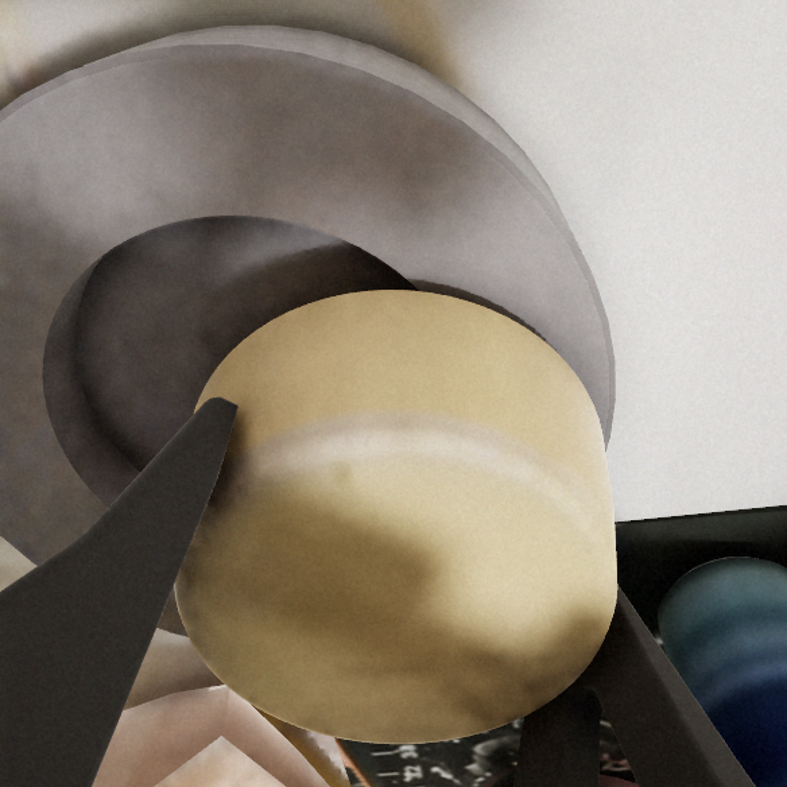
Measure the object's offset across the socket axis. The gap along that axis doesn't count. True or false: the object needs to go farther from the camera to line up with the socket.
False
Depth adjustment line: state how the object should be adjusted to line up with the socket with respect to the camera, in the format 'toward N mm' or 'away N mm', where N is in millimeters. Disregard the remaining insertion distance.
toward 3.1 mm
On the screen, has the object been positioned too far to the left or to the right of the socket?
It has been positioned too far to the right.
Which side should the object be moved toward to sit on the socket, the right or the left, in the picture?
left
